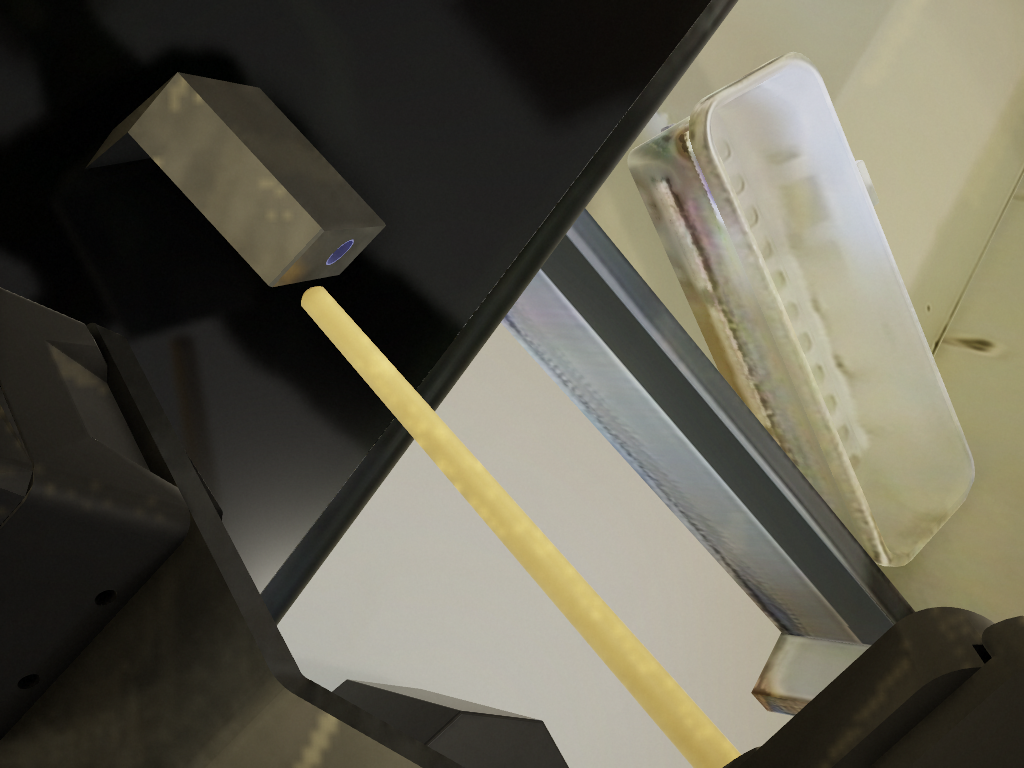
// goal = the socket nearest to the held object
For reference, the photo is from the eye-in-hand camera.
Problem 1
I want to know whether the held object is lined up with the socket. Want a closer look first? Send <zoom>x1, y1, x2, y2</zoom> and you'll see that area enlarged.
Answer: <zoom>200, 200, 400, 400</zoom>
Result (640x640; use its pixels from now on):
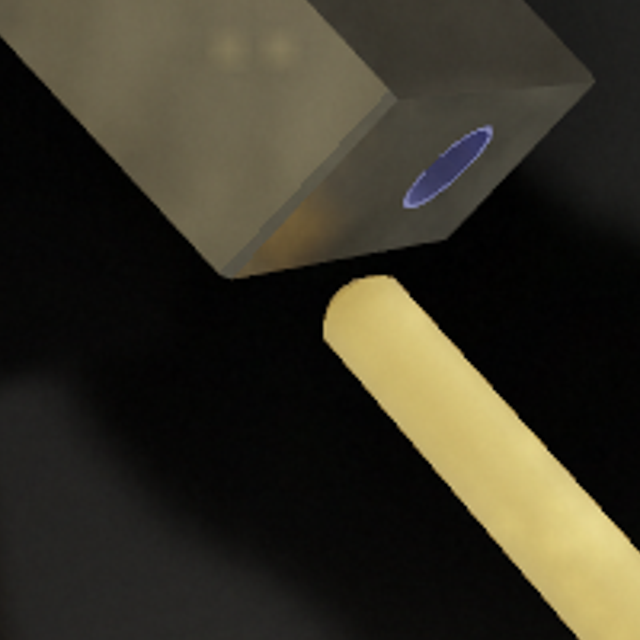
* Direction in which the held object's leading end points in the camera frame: [-0.64, -0.69, 0.34]
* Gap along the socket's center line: 3 mm
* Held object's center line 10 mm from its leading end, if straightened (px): [467, 425]
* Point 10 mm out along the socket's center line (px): [562, 290]
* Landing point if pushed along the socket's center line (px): [319, 264]
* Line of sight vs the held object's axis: 59.8°
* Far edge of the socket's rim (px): [455, 177]
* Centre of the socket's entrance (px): [448, 167]
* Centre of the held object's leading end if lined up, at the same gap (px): [479, 201]
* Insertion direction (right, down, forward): [-0.68, -0.73, 0.04]
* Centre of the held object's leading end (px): [351, 299]
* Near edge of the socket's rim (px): [440, 157]
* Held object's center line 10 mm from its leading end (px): [452, 415]

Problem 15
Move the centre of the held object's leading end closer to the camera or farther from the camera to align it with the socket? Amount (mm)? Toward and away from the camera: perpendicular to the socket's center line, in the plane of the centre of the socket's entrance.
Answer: 4 mm farther

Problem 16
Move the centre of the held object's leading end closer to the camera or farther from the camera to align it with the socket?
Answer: Farther

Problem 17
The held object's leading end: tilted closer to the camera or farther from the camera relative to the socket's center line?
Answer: Farther

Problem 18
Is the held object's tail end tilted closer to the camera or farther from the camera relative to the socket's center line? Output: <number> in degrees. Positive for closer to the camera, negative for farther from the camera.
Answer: 17.7
